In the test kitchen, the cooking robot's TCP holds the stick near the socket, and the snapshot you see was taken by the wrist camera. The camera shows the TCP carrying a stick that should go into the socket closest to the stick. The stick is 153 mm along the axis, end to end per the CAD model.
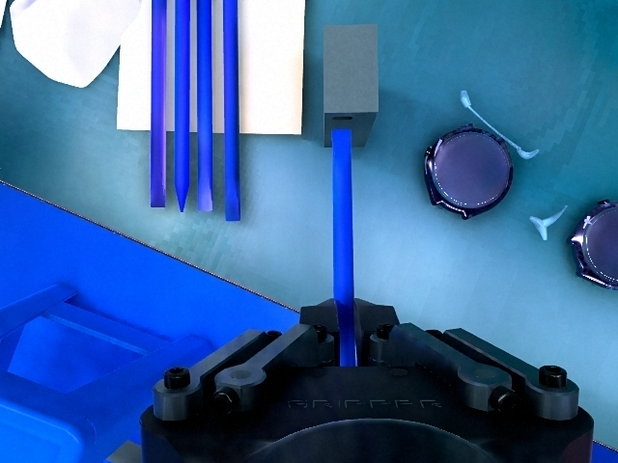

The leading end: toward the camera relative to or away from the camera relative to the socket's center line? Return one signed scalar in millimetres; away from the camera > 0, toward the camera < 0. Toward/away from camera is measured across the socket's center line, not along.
-1.9

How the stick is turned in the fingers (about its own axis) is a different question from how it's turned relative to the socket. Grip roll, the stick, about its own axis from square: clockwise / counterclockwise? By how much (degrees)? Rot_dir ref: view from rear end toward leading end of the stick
Counterclockwise, 2°

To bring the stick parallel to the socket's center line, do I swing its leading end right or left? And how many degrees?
0°

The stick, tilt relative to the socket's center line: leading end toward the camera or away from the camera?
Away

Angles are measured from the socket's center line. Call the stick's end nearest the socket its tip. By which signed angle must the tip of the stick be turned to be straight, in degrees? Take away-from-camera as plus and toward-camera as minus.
-13°
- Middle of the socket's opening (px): (342, 118)
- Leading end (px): (341, 129)
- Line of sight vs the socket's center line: 77°
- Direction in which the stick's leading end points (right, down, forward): [0.00, -0.96, 0.27]
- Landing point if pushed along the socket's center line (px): (341, 117)
